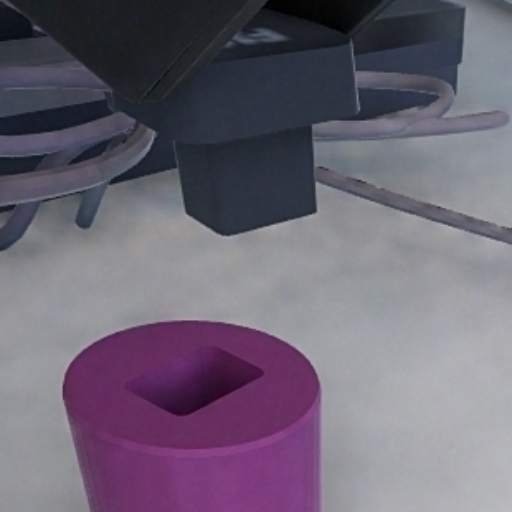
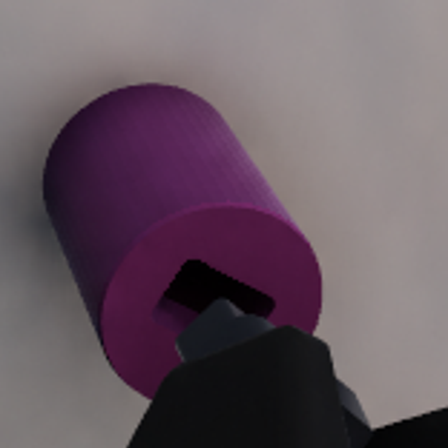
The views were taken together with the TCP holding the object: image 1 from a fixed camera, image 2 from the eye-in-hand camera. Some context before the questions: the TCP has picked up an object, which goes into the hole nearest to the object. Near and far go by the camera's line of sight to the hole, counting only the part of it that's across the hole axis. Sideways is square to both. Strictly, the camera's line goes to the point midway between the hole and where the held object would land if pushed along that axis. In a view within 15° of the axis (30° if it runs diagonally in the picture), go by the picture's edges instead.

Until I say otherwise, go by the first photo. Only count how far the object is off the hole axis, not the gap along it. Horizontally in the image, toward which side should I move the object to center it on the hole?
The left.
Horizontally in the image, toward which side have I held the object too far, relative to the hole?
The right.
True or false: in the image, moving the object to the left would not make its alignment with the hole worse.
True
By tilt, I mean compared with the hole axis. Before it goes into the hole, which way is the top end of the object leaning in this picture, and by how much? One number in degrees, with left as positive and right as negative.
3°
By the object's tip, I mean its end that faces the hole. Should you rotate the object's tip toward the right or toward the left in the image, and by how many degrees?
Toward the left, 3°
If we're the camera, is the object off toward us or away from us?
away from us
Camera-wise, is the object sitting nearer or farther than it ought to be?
farther
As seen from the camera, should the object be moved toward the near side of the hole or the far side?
near
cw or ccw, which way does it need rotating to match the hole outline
ccw
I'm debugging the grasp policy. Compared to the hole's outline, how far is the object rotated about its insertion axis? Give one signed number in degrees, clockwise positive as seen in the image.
12°
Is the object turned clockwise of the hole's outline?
Yes.
